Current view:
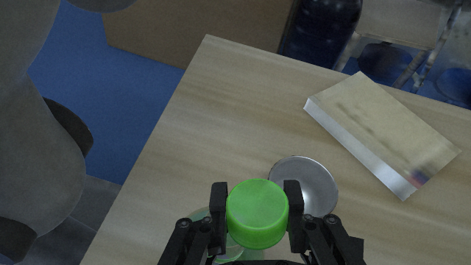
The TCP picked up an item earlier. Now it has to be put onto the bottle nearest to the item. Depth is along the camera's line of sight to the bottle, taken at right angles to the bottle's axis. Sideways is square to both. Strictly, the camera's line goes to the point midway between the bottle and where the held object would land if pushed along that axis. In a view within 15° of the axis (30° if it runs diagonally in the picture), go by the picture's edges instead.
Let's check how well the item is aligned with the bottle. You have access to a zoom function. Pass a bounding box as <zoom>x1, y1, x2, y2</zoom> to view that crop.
<zoom>190, 115, 340, 265</zoom>
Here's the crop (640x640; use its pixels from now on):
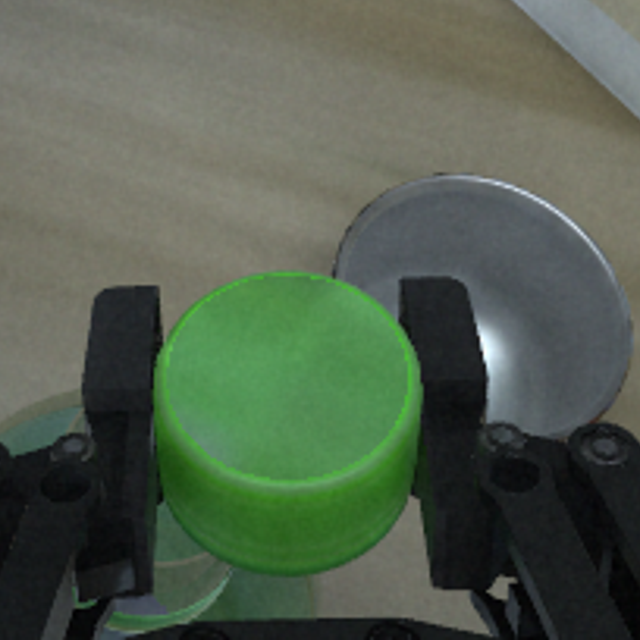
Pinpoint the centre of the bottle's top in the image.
(161, 470)
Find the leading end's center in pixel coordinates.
(285, 456)
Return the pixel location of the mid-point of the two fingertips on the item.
(281, 358)
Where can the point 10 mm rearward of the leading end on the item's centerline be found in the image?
(284, 409)
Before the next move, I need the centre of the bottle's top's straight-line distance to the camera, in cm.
17.9 cm
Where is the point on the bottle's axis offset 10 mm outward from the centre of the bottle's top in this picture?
(171, 438)
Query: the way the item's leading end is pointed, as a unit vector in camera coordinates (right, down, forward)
[0.06, 0.71, 0.70]
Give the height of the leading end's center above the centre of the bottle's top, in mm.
6.7
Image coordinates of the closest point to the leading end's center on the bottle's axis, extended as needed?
(167, 449)
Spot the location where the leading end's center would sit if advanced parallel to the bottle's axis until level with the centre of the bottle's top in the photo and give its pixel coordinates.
(275, 477)
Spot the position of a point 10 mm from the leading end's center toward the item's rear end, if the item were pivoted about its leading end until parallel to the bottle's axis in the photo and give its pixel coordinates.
(302, 422)
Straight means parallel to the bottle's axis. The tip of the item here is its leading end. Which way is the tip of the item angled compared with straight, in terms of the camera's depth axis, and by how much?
Toward the camera, 4°
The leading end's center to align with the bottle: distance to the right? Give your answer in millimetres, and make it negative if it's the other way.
-13.0
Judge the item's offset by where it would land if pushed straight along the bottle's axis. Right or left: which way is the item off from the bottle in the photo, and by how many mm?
Right, 13.0 mm
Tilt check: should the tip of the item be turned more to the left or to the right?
left
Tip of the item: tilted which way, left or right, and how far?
14° to the right
